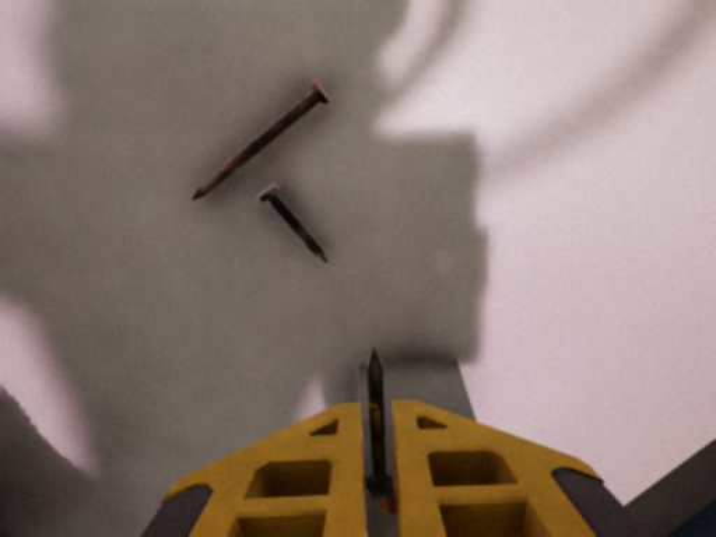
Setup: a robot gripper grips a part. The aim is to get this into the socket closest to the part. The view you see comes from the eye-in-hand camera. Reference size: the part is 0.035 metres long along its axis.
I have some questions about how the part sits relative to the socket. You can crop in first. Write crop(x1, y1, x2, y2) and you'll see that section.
crop(270, 327, 480, 537)
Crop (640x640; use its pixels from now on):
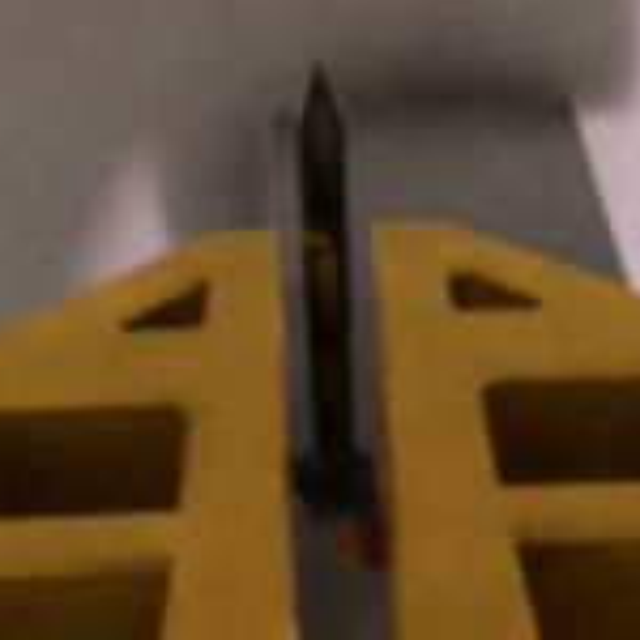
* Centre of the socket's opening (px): (377, 527)
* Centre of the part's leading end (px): (335, 492)
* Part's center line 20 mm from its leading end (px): (325, 263)
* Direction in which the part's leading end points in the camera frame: [0.05, 0.90, 0.44]
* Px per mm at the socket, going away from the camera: 12.1
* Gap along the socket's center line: 0.006 m
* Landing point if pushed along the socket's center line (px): (339, 552)
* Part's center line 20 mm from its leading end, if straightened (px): (318, 255)
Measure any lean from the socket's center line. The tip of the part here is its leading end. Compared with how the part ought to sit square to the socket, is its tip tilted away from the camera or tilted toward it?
Away from the camera
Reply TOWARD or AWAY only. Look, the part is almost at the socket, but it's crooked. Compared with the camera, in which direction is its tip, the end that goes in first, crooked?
AWAY
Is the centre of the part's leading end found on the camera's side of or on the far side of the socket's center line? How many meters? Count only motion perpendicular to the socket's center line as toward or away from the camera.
0.002 m to the camera's side
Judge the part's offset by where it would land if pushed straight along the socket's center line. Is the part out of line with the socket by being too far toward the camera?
Yes
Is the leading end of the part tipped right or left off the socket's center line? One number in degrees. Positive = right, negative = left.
-1
